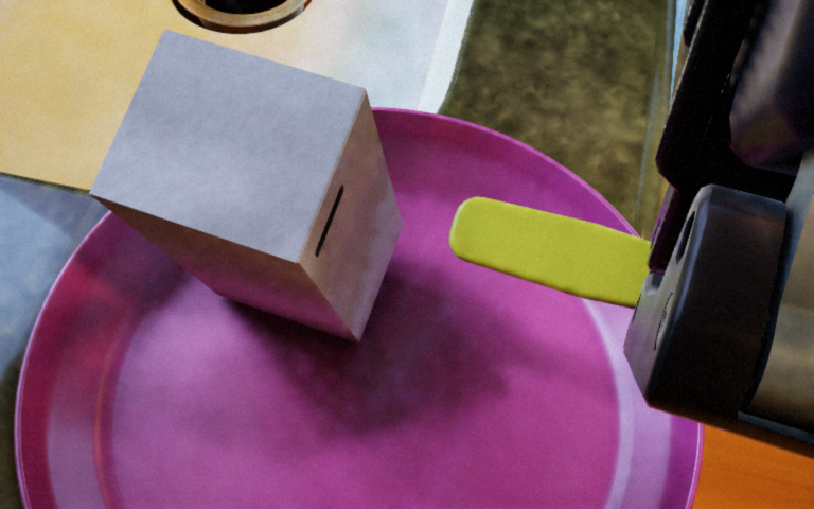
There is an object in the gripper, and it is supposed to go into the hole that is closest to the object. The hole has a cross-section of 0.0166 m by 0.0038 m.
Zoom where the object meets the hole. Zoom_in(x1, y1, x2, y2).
zoom_in(240, 0, 720, 480)
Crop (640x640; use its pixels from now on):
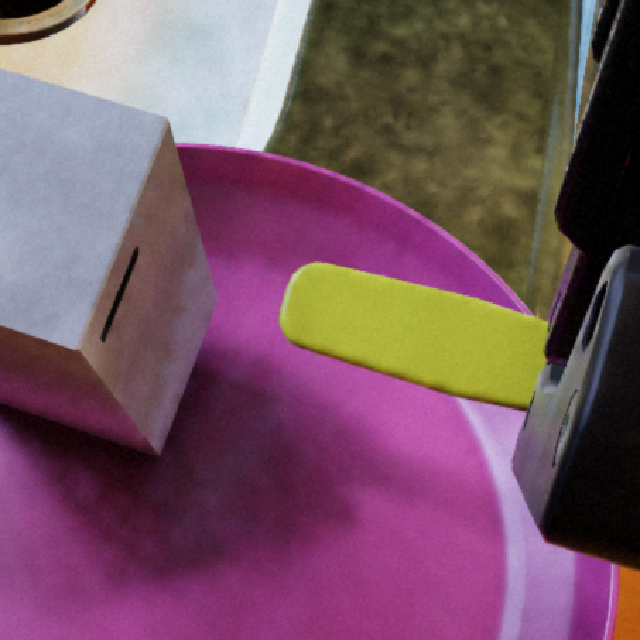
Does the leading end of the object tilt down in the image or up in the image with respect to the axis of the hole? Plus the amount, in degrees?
2° down
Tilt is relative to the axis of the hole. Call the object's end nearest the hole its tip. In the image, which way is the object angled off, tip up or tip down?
Tip down
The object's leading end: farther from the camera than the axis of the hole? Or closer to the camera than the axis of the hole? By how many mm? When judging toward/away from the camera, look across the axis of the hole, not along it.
2.5 mm farther
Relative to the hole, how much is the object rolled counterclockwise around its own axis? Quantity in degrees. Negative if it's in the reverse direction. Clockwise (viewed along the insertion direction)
2
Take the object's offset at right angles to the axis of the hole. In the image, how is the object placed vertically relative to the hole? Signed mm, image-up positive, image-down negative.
+7.6 mm
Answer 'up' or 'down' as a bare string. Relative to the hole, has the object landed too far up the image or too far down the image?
up
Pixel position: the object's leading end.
(284, 297)
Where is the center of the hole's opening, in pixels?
(120, 294)
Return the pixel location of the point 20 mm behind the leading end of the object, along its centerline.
(405, 331)
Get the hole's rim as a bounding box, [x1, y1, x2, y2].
[99, 243, 139, 344]
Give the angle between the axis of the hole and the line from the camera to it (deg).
76
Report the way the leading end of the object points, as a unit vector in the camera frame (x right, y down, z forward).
[-0.95, -0.28, 0.16]
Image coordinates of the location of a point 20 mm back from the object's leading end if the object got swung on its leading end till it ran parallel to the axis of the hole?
(404, 335)
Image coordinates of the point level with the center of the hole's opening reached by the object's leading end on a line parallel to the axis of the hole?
(137, 250)
